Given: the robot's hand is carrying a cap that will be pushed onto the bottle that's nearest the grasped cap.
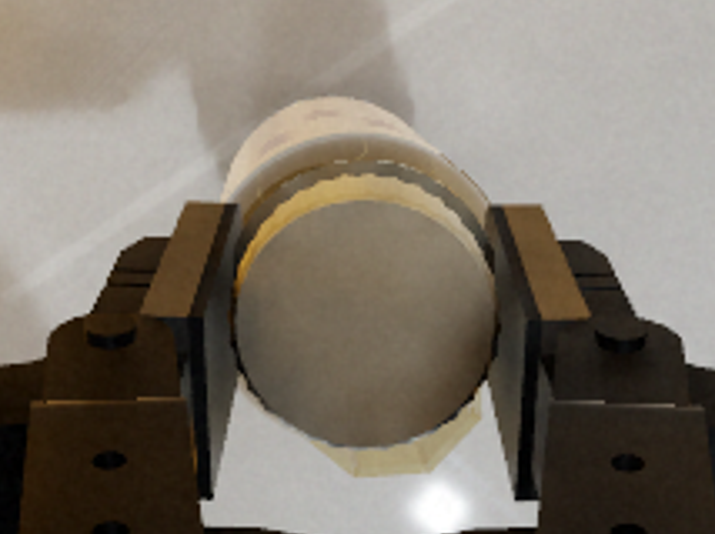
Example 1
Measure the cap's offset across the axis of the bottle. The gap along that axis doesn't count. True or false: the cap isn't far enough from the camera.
True

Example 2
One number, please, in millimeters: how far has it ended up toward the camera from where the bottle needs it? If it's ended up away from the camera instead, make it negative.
+15.7 mm

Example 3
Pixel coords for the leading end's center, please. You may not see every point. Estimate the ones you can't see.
(363, 293)

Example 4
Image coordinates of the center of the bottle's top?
(388, 389)

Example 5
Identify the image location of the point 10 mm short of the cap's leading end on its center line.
(364, 313)

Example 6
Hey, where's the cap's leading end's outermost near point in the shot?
(325, 164)

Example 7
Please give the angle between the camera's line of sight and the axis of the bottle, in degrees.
18

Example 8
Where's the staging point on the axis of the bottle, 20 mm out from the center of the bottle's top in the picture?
(403, 439)

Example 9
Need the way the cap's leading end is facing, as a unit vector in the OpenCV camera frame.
[-0.03, 0.04, 1.00]

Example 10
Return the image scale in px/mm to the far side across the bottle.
7.2

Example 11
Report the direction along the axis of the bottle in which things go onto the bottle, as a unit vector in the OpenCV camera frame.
[-0.09, 0.04, 0.99]

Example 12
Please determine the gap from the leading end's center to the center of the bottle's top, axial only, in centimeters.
0.93

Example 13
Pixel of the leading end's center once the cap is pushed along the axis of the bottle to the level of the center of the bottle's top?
(358, 277)
